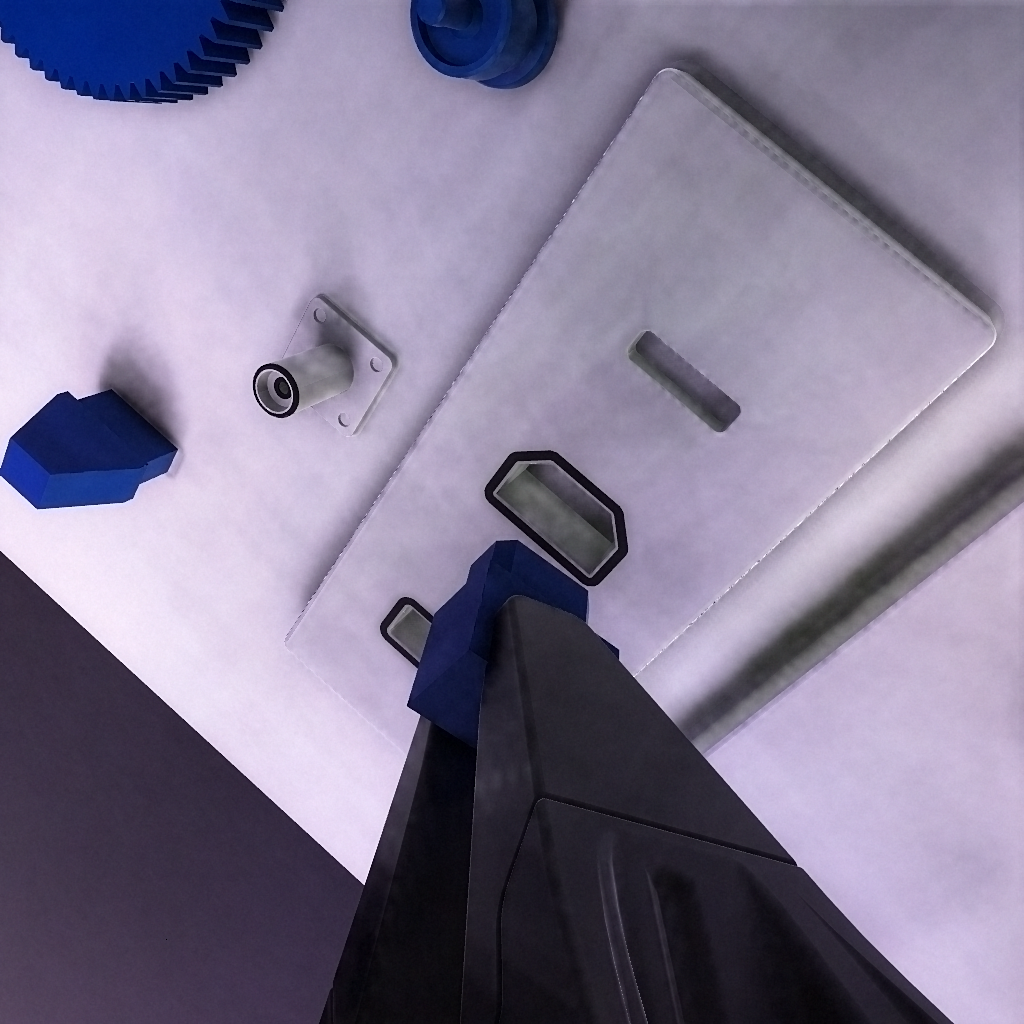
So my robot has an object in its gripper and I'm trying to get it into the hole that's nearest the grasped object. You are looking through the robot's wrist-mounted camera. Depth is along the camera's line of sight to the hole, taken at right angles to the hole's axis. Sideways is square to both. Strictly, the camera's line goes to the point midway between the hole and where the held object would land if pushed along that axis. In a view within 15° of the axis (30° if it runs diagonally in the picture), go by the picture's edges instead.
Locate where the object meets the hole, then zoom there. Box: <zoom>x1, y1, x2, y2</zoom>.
<zoom>400, 400, 710, 710</zoom>
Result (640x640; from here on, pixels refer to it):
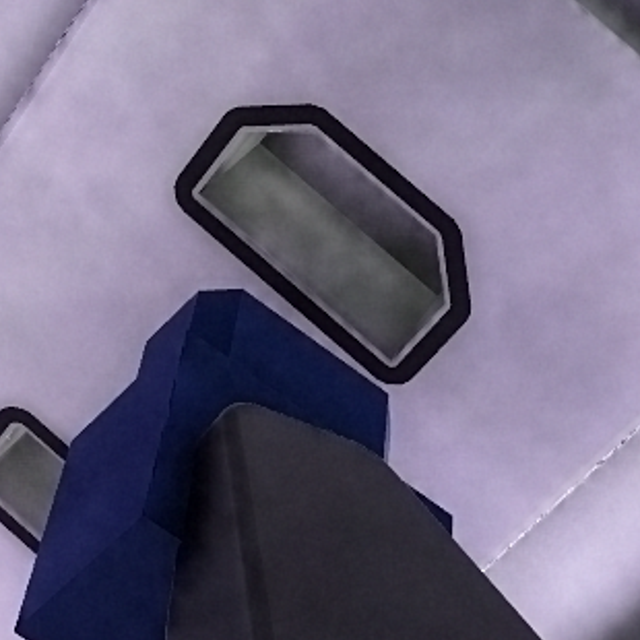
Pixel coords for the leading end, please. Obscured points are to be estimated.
(278,376)
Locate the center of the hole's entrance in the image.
(332,231)
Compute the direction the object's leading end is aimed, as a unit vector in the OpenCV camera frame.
[0.12, -0.55, 0.82]
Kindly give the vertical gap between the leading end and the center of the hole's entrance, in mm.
12 mm
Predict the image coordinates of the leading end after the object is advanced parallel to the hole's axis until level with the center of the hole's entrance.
(339,304)
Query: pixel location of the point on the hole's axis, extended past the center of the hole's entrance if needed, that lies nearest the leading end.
(270,298)
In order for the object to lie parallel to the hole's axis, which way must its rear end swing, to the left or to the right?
Left
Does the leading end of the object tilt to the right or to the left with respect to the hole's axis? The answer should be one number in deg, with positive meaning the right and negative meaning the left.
-19
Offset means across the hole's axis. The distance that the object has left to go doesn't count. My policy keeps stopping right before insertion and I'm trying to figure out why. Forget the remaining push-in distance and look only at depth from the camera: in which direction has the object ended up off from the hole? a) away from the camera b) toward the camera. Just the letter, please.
a
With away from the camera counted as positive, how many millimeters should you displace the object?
-4 mm
